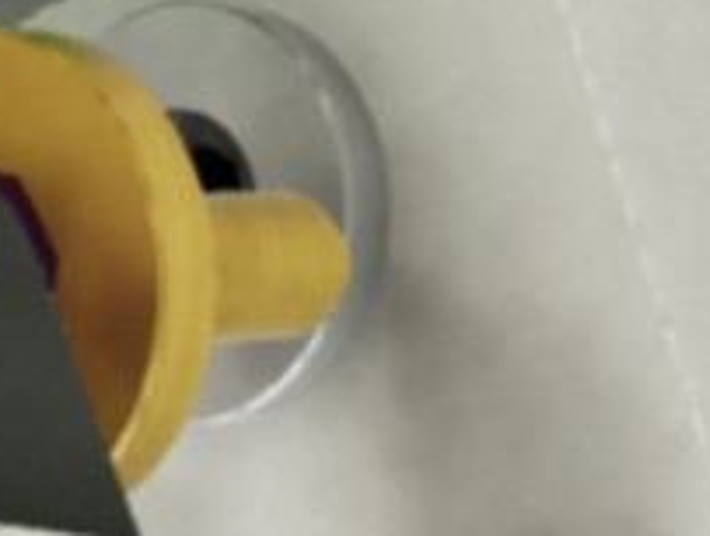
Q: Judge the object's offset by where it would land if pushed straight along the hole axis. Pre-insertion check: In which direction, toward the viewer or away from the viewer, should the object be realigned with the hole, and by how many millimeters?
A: Away from the viewer, 13.2 mm
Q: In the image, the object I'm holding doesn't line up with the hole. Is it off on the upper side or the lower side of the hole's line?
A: lower
